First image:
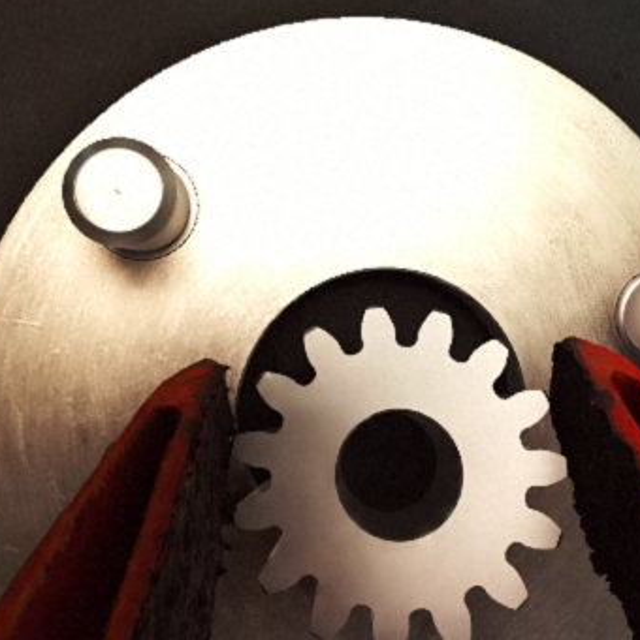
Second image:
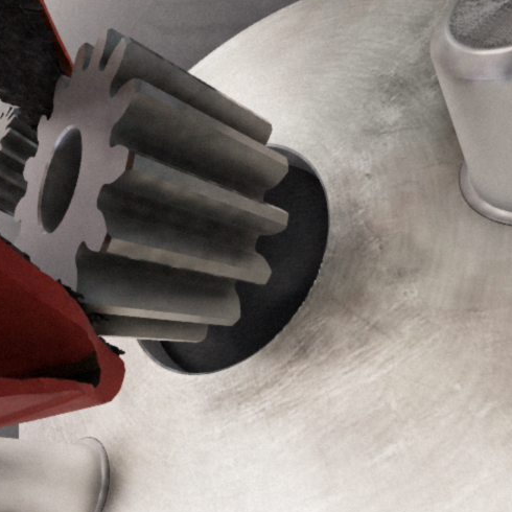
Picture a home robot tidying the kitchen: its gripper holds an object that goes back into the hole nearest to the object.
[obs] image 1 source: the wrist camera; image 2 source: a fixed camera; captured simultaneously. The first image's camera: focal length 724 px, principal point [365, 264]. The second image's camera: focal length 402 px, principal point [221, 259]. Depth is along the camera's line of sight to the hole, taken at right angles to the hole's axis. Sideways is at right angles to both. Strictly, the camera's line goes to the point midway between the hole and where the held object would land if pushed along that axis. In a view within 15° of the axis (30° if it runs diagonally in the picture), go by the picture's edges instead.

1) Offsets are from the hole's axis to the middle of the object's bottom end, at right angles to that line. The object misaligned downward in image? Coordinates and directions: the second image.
No

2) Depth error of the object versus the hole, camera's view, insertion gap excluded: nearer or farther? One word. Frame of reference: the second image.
nearer

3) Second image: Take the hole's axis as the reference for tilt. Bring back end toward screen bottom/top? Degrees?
Toward screen top, 15°

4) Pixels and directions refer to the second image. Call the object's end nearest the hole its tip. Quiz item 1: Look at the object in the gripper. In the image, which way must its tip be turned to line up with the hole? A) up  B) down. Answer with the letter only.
B
